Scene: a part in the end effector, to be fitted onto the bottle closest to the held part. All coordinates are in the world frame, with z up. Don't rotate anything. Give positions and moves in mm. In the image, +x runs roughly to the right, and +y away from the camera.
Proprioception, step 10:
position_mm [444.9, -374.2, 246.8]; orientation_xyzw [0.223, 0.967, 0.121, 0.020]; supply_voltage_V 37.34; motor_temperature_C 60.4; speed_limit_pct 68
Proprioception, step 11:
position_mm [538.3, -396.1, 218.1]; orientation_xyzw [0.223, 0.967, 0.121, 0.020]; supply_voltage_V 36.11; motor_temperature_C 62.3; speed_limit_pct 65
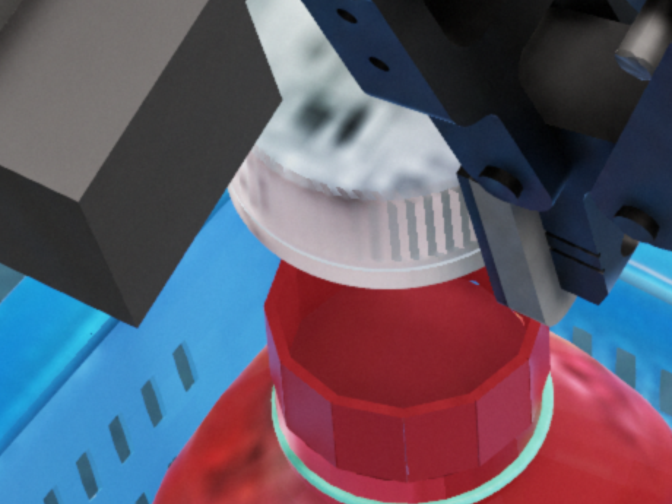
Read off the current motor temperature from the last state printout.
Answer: 62.3 C
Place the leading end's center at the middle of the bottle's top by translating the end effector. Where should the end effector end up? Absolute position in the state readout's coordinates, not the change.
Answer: [537.7, -392.8, 185.0]
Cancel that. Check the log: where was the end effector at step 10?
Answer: [444.9, -374.2, 246.8]
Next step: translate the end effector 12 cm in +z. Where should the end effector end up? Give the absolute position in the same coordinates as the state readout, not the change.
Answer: [538.3, -396.1, 338.1]
